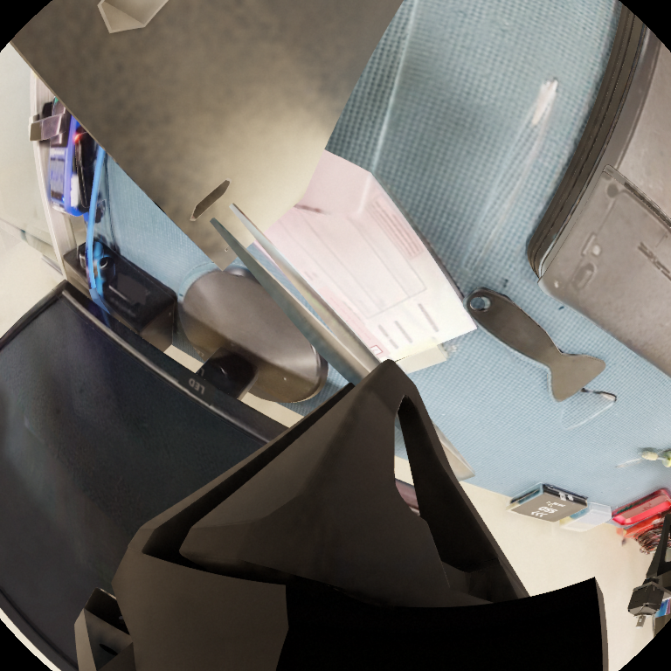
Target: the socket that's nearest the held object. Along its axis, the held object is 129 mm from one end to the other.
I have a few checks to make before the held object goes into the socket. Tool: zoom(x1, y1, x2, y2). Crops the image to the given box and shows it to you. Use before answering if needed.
zoom(170, 160, 310, 300)
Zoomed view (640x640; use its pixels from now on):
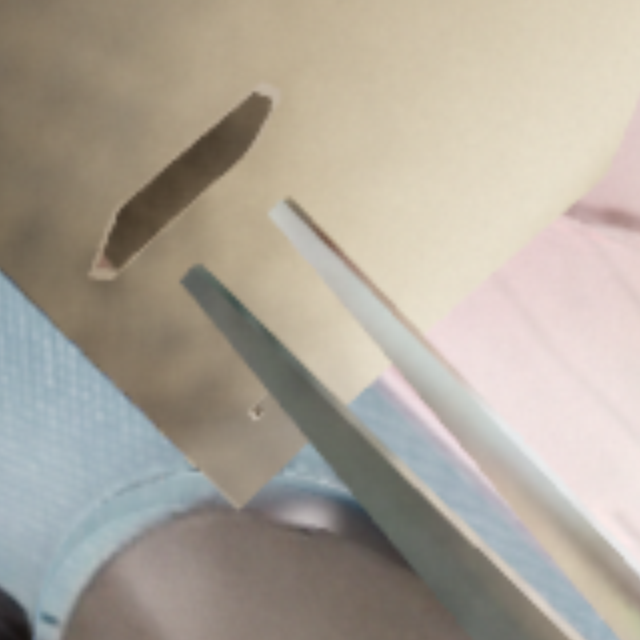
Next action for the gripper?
Swing the held object's rear end 3.1° farther from the camera, pivoting on its leading end. Then push it straight in.
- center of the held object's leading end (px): [232, 236]
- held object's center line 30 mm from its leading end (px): [535, 564]
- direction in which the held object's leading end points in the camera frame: [-0.67, -0.72, -0.18]
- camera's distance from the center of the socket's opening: 9.6 cm
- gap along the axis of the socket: 5 mm
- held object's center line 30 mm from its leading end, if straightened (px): [545, 556]
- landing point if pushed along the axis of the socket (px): [182, 185]
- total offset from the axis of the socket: 0 mm
